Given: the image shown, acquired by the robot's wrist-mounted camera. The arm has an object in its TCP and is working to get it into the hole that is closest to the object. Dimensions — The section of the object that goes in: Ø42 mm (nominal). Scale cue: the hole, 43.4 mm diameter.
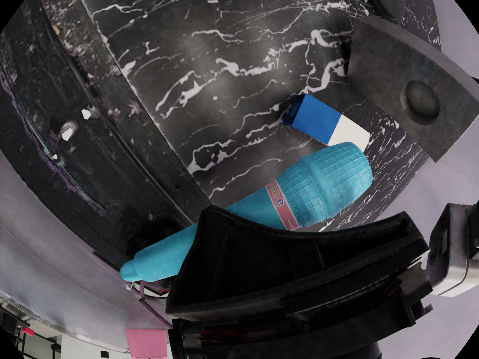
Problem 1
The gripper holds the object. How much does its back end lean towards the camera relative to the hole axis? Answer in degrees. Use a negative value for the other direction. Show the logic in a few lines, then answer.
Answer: If it were straight, the object would be seen about 55° from end-on
It's seen about 67° from end-on
Its back end leans 67 - 55 = 12° further from the camera, so its leading end points nearer to the camera
Final answer: -12
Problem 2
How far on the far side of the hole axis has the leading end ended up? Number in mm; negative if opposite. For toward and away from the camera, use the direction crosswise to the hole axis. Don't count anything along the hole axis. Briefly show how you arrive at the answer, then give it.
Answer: Leading end at (359, 162), hole at (419, 103)
Gap along the axis ≈ 93.1 mm
Pushed straight in, it lands at (413, 114)
Its miss has a component of 11.7 px further from the camera
Scale that way ≈ 0.8 px/mm
Offset = 11.7 / 0.8 = 14.6 mm
Final answer: 14.6
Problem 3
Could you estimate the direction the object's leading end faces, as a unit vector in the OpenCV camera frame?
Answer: [0.87, -0.47, -0.18]
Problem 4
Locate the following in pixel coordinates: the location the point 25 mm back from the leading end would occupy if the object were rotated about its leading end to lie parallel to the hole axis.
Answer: (335, 182)
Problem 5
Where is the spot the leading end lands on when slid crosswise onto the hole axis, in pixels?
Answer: (366, 151)
